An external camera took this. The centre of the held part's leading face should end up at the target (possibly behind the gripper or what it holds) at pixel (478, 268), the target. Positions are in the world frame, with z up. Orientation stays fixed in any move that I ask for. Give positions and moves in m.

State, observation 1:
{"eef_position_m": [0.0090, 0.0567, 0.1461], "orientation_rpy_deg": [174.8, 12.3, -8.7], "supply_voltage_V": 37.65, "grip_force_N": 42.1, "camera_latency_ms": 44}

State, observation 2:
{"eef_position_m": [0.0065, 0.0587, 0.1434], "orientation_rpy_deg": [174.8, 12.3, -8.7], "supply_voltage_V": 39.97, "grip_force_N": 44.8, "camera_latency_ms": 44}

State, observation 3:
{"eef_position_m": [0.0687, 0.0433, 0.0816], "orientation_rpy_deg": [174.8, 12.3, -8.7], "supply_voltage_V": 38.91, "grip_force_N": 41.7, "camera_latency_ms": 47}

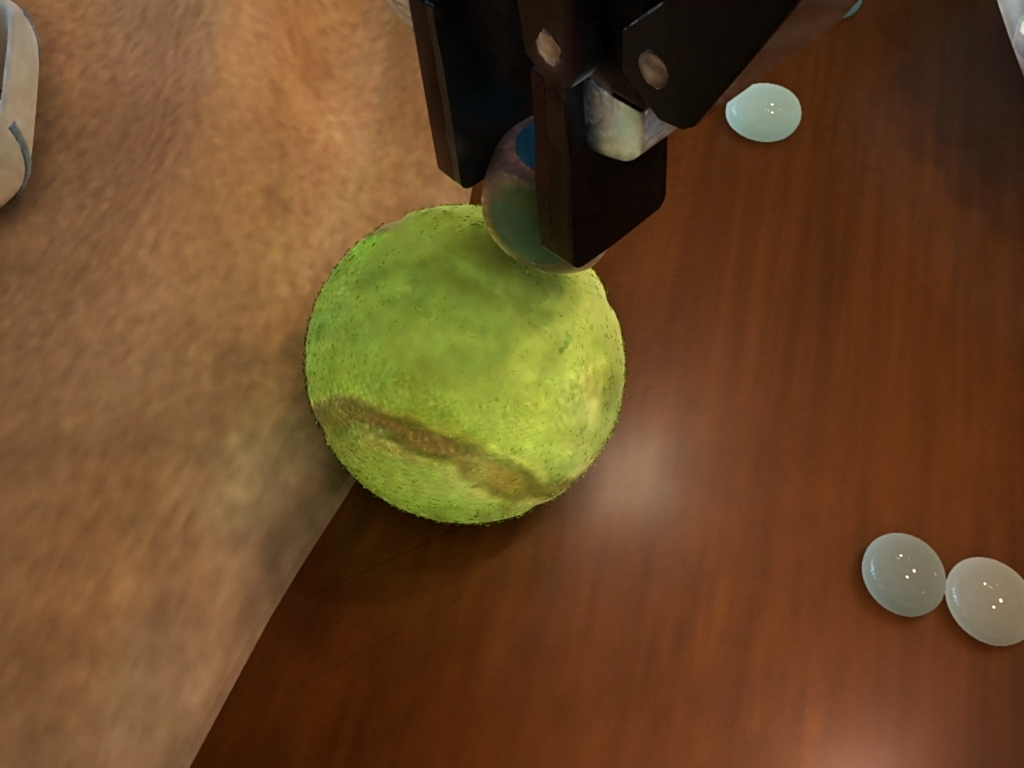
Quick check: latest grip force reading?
41.7 N
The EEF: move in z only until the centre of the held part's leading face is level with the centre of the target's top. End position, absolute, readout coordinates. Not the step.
[0.0687, 0.0433, 0.0760]
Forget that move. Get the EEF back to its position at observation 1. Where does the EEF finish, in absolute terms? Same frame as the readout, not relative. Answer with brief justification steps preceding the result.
Now at [0.0687, 0.0433, 0.0816]
Move by [-0.0597, 0.0134, 0.0645]
x: 0.0687 - 0.0597 = 0.0090
y: 0.0433 + 0.0134 = 0.0567
z: 0.0816 + 0.0645 = 0.1461
So: [0.0090, 0.0567, 0.1461]
